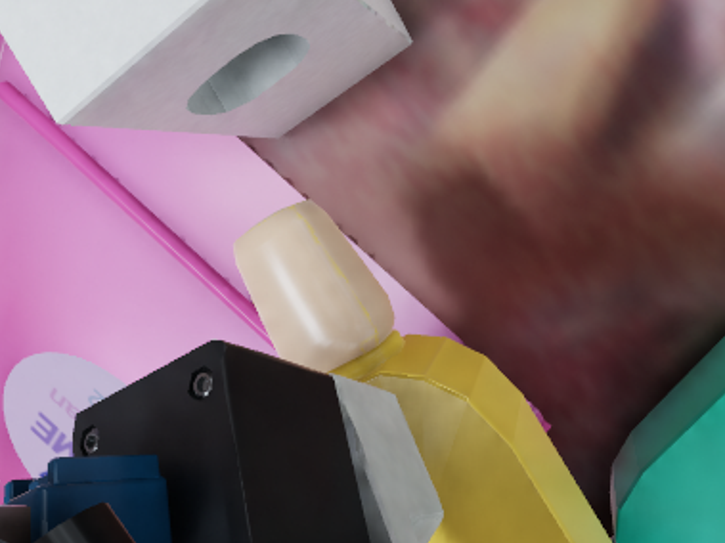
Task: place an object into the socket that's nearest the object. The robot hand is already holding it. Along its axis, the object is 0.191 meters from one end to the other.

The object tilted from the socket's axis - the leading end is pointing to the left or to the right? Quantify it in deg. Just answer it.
0.6° left

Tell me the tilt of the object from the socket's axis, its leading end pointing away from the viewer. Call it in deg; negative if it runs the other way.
-1.3
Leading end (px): x=269, y=217
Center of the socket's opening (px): x=249, y=77
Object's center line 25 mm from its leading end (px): x=328, y=315
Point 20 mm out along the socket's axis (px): x=297, y=162
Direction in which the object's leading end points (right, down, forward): [-0.50, -0.85, -0.14]

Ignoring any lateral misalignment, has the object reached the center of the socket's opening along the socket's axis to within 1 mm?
No
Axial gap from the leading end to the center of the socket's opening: 26.8 mm
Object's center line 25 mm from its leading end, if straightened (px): x=327, y=316
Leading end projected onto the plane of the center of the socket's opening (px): x=205, y=108
